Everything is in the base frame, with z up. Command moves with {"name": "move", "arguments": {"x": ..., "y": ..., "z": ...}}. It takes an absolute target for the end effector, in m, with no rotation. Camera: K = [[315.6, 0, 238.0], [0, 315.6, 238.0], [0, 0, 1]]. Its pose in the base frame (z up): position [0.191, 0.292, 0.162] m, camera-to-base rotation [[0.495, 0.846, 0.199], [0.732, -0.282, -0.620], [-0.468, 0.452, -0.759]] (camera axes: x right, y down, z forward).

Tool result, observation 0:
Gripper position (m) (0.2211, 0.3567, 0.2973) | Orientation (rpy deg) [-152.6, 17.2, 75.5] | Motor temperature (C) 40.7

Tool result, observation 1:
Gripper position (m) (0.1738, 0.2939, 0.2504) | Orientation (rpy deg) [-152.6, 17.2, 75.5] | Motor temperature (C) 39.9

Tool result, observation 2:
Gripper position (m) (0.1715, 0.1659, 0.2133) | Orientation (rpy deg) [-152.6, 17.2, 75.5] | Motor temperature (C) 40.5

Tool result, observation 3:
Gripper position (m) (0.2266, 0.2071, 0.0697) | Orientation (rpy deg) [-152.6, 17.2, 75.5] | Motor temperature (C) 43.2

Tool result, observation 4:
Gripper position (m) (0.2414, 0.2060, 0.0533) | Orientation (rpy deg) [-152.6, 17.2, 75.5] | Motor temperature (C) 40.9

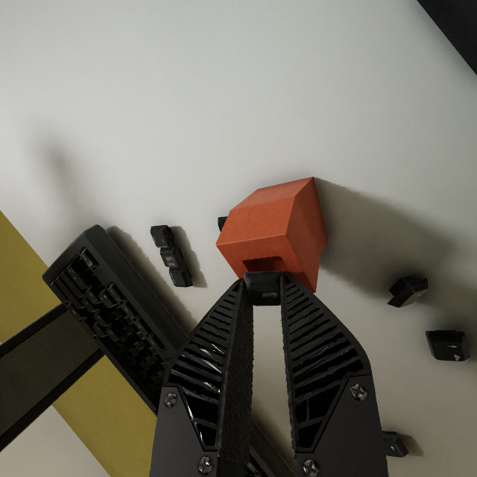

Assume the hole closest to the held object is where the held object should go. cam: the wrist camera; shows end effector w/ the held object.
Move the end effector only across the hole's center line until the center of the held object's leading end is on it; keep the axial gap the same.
{"name": "move", "arguments": {"x": 0.2411, "y": 0.2063, "z": 0.0534}}
